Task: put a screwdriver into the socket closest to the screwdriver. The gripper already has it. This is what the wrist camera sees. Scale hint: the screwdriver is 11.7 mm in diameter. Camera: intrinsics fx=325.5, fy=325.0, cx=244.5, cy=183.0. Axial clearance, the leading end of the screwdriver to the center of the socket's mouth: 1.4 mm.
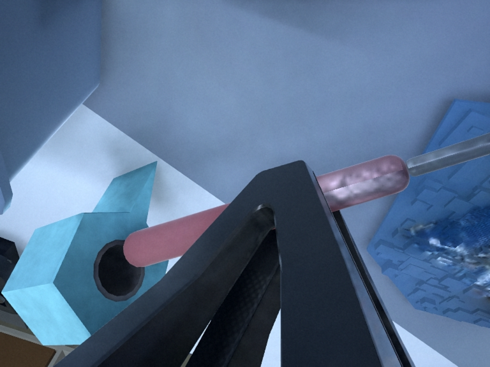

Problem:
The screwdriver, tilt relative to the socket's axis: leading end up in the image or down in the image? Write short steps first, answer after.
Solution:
Leading end at x=134, y=250
50 mm back along its center line: x=264, y=210
If it were straight, that would be at x=266, y=220
The difference has a component of 10.5 px up in the image
At about 3.94 px/mm, that's 10.5 / 3.94 = 2.7 mm
Its back end leans asin(2.7 / 50) = 3° that way, so its leading end points down in the image
So: Down
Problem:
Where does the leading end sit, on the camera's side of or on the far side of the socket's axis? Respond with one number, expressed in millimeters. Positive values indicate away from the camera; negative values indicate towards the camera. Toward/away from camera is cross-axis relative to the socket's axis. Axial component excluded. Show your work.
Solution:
Leading end at x=134, y=250, socket at x=121, y=269
Gap along the axis ≈ 1.4 mm
Pushed straight in, it lands at x=131, y=251
Its miss has a component of 13.4 px away from the camera
Scale that way ≈ 2.6 px/mm
Offset = 13.4 / 2.6 = 5.2 mm
So: +5.2
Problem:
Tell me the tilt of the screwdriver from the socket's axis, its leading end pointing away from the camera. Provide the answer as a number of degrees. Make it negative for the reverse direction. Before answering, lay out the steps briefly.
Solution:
Leading end at x=134, y=250
50 mm back along its center line: x=264, y=210
If it were straight, that would be at x=266, y=220
The difference has a component of 0.3 px towards the camera
At about 1.8 px/mm, that's 0.3 / 1.8 = 0.2 mm
Its back end leans asin(0.2 / 50) = 0° that way
So: 0
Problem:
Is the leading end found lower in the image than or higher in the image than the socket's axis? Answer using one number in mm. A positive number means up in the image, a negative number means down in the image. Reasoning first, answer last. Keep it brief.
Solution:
Leading end at x=134, y=250, socket at x=121, y=269
Gap along the axis ≈ 1.4 mm
Pushed straight in, it lands at x=131, y=251
Its miss has a component of 15.9 px up in the image
Scale that way ≈ 3.14 px/mm
Offset = 15.9 / 3.14 = 5.1 mm
So: +5.1
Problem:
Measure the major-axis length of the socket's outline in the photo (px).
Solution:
52 px
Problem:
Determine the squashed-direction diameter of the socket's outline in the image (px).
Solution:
43 px
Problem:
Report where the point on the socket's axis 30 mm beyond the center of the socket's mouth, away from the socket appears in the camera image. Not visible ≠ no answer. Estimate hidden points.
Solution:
x=193, y=256
